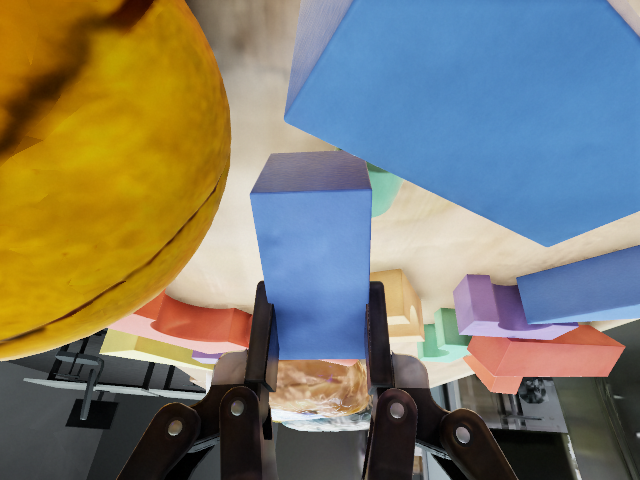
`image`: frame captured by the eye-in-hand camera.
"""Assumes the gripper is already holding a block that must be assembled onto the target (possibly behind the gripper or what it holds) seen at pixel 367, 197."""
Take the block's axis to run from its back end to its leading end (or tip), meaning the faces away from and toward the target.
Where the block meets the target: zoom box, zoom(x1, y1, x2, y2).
zoom(210, 140, 490, 420)
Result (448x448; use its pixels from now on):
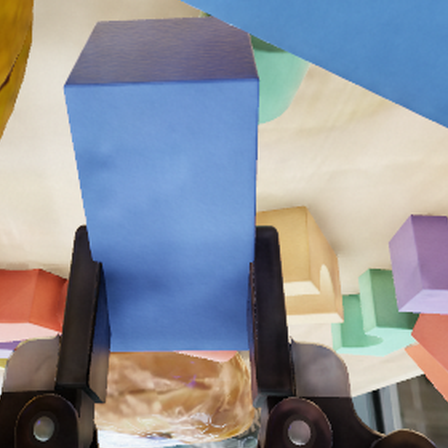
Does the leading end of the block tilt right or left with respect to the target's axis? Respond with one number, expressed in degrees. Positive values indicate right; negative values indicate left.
-2
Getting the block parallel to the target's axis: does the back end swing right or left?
left
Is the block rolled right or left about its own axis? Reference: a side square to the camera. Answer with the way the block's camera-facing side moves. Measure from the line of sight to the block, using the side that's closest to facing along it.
left
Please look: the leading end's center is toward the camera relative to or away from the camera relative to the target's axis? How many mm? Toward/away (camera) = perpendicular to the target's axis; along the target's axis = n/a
toward, 2.2 mm
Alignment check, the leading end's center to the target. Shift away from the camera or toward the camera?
away
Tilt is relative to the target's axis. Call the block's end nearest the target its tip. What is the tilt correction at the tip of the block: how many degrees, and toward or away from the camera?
27° toward the camera
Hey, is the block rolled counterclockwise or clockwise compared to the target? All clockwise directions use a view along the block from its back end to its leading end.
counterclockwise
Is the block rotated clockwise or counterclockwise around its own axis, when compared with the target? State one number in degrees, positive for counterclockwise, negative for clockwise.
10
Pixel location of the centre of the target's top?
[252, 92]
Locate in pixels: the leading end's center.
[178, 149]
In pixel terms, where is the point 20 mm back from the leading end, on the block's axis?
[175, 191]
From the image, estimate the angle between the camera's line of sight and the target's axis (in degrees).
52 degrees
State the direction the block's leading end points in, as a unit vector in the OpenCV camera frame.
[0.04, -0.53, 0.85]
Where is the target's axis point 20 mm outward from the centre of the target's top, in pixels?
[253, 149]
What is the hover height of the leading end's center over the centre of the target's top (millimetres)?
21.9 mm
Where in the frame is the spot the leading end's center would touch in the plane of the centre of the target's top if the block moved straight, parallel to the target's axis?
[182, 87]
